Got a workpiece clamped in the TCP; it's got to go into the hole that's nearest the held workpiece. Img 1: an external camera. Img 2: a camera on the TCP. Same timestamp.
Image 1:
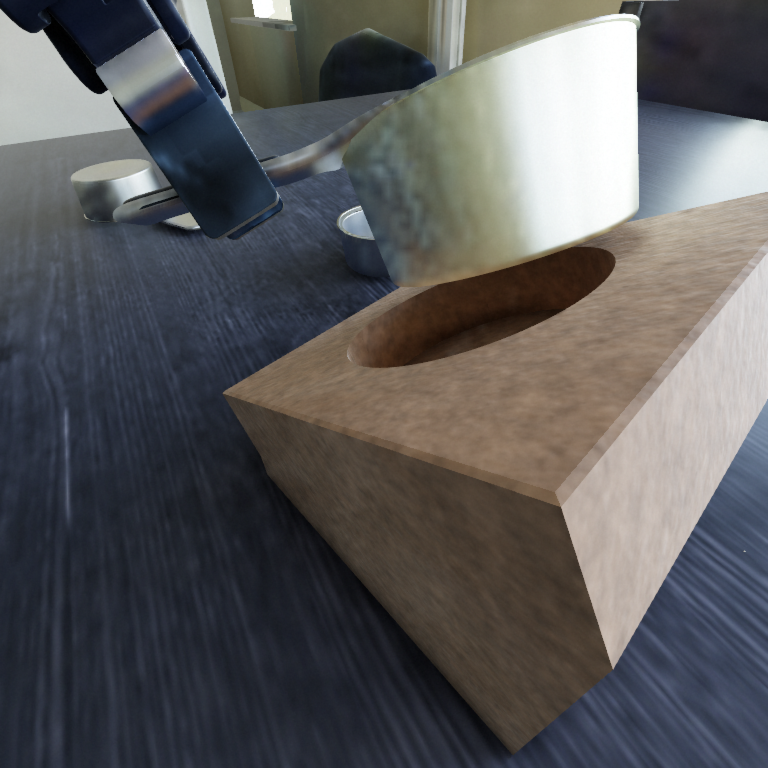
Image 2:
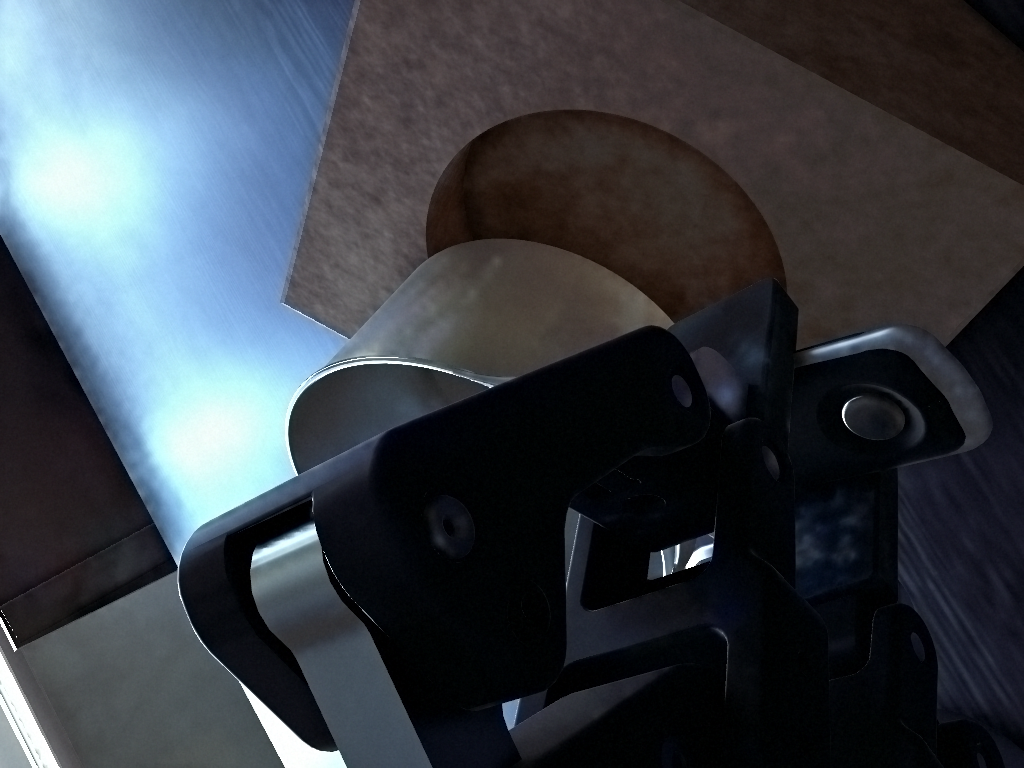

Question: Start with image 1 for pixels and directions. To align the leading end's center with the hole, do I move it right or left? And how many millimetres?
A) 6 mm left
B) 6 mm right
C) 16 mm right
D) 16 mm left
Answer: D

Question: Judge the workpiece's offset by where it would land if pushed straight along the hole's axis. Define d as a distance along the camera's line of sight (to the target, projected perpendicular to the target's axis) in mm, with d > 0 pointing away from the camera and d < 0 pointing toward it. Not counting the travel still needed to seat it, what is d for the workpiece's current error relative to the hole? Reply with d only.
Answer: 18

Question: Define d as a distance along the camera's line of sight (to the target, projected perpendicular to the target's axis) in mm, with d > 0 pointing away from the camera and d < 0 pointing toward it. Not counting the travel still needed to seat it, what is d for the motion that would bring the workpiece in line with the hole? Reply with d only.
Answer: -18

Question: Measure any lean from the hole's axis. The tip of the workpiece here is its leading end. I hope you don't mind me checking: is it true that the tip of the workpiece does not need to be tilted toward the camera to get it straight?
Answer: Yes

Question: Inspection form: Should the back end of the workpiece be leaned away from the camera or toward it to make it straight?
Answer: The back end should be leaned 3° toward the camera.
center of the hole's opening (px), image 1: (467, 301)
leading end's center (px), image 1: (504, 248)
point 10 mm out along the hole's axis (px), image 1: (457, 271)
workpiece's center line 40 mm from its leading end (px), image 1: (475, 118)
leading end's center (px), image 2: (549, 371)
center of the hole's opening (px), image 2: (597, 281)
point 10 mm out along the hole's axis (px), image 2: (583, 308)
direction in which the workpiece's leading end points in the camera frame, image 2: [0.40, -0.67, 0.62]
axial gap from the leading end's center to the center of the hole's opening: 8 mm
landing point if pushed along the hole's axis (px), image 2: (560, 350)
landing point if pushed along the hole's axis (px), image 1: (511, 271)

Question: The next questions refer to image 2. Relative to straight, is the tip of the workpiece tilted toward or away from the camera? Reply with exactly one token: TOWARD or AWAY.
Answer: TOWARD

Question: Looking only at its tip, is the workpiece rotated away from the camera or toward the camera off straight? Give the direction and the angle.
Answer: Toward the camera, 5°
